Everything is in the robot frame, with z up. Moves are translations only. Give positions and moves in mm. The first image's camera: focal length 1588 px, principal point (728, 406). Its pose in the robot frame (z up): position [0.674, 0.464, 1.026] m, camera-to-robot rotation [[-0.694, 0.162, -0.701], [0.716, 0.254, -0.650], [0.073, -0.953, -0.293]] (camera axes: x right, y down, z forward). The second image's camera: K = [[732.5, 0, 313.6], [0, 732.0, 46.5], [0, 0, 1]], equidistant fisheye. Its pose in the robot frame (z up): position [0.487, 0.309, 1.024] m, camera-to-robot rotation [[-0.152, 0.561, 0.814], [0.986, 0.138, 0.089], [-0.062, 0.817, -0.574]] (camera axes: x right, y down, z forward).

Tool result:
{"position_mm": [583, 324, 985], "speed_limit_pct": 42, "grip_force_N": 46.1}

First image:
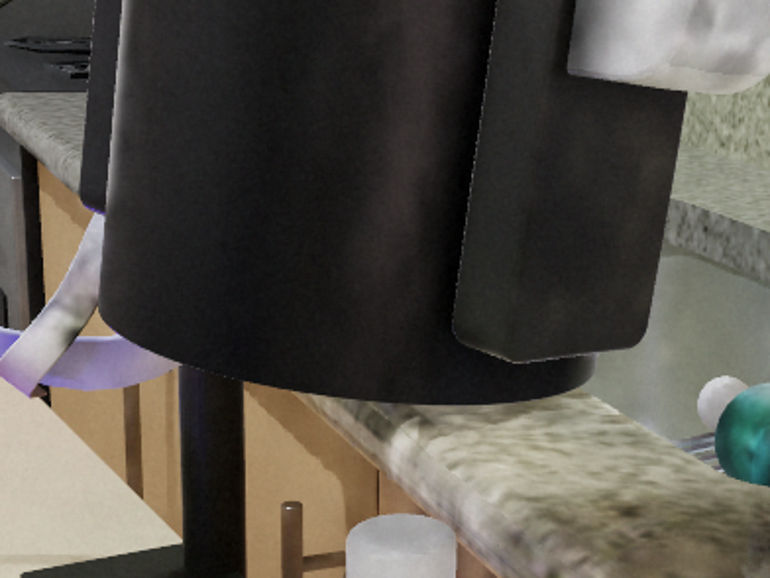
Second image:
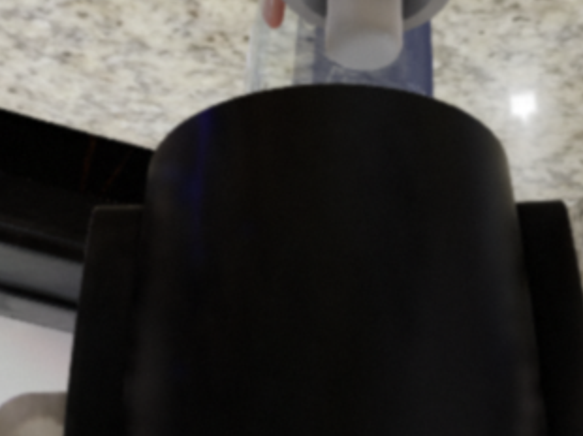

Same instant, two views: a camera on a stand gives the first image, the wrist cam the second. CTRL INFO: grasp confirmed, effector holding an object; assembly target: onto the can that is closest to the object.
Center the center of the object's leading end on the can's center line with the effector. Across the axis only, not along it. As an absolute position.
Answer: [579, 328, 985]
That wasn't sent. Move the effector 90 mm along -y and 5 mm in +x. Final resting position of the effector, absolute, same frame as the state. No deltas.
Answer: [588, 234, 985]
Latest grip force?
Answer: 46.1 N
